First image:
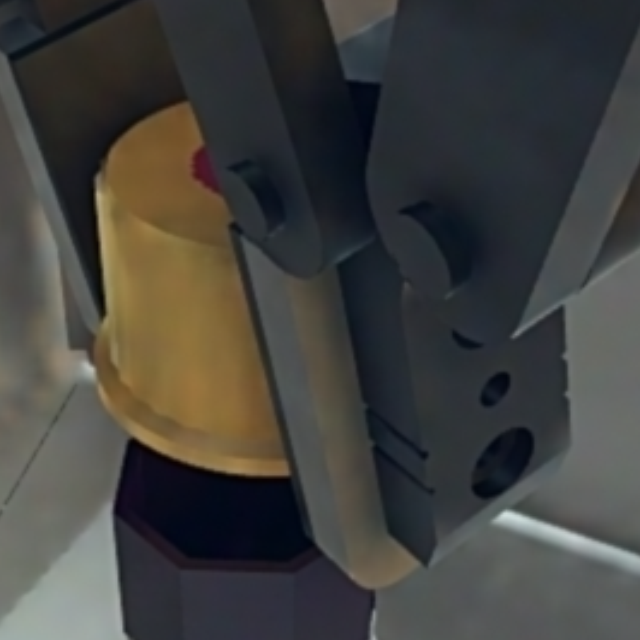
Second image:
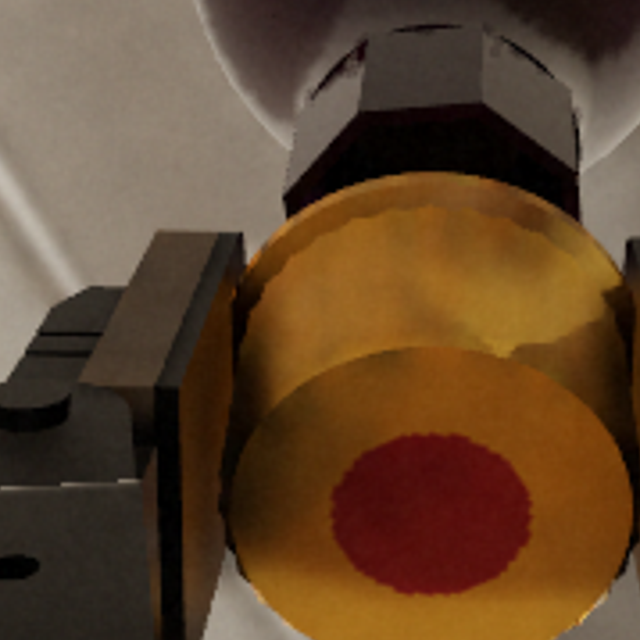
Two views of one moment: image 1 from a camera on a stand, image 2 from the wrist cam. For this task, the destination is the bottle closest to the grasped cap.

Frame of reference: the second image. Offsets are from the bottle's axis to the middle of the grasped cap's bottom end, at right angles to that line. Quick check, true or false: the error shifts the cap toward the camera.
False
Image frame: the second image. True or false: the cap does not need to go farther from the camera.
True
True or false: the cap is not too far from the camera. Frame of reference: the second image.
False
